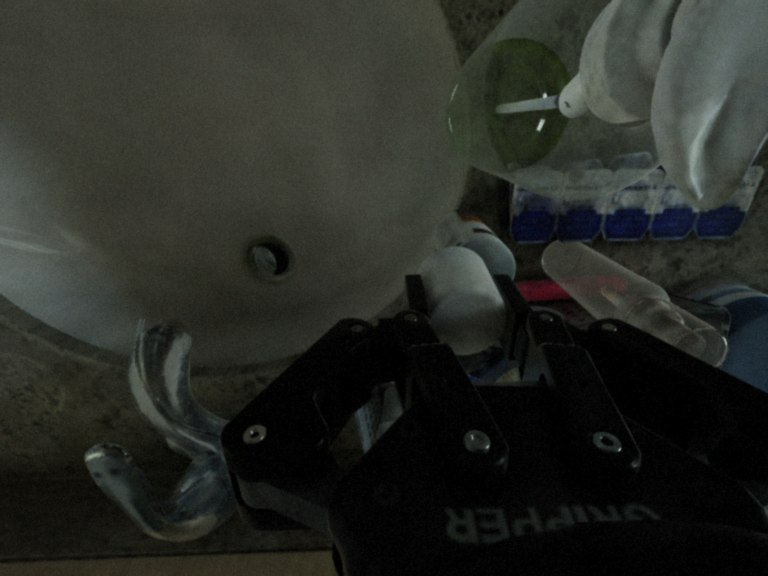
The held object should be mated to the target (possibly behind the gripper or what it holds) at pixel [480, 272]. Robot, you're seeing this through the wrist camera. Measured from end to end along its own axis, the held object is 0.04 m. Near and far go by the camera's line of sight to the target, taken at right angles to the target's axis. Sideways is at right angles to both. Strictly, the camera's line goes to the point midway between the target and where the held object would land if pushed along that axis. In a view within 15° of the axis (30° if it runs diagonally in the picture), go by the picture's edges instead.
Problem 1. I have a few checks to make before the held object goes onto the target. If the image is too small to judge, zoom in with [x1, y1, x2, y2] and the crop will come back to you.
[330, 170, 550, 390]
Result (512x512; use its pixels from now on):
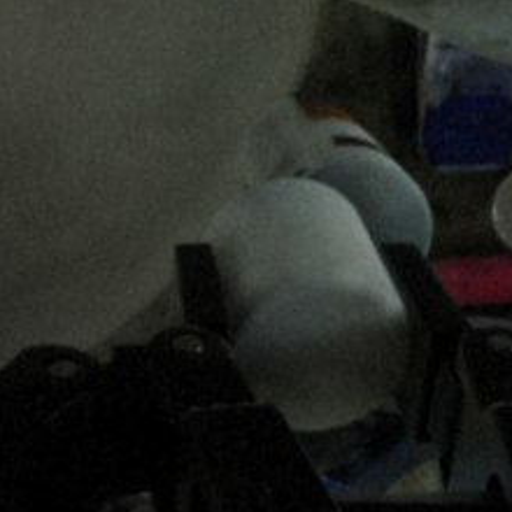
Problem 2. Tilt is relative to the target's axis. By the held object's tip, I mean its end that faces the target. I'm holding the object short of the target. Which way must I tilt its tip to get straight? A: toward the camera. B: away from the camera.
B
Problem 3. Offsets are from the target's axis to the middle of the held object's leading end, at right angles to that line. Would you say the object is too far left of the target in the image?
Yes
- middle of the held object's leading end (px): (282, 252)
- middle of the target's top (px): (350, 238)
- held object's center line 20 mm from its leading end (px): (296, 300)
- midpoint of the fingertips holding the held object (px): (287, 285)
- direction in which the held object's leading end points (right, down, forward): [0.02, -0.48, 0.88]
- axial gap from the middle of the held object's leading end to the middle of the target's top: 0.0042 m
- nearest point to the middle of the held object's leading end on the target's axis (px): (354, 245)
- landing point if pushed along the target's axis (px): (279, 245)
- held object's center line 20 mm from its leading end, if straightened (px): (295, 289)
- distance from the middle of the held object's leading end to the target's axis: 0.0151 m
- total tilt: 6 deg
